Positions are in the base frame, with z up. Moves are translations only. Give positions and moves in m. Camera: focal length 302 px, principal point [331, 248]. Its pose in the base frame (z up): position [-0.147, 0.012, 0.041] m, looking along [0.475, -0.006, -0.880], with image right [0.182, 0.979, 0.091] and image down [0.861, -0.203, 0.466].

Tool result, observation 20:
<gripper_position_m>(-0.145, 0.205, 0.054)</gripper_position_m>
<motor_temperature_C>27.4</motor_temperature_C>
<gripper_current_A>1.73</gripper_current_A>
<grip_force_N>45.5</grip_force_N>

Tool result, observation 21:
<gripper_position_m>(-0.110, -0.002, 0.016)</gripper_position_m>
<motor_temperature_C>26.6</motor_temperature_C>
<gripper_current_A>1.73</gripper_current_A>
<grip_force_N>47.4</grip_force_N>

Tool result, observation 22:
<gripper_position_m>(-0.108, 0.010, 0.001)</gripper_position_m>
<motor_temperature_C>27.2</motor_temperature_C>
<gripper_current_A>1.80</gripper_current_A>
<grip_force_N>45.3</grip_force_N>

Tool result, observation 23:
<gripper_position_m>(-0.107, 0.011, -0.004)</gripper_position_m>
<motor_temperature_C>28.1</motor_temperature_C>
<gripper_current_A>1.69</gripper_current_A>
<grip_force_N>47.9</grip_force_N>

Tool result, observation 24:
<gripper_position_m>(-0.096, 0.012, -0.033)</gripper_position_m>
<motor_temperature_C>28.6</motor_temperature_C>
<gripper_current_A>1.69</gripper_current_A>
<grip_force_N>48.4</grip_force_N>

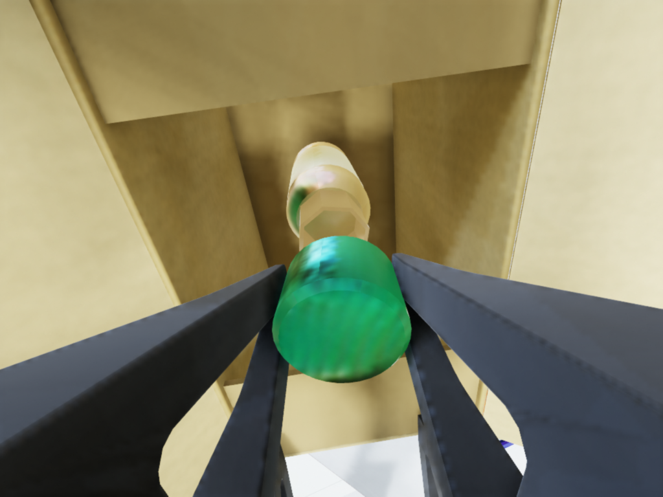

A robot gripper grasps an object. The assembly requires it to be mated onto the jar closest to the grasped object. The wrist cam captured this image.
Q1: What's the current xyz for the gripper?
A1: (-0.096, 0.012, -0.033)
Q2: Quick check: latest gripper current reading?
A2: 1.69 A
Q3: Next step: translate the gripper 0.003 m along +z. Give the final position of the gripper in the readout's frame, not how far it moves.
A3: (-0.096, 0.012, -0.030)
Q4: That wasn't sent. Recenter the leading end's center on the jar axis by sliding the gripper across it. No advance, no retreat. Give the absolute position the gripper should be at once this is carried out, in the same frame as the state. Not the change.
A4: (-0.098, 0.013, -0.033)
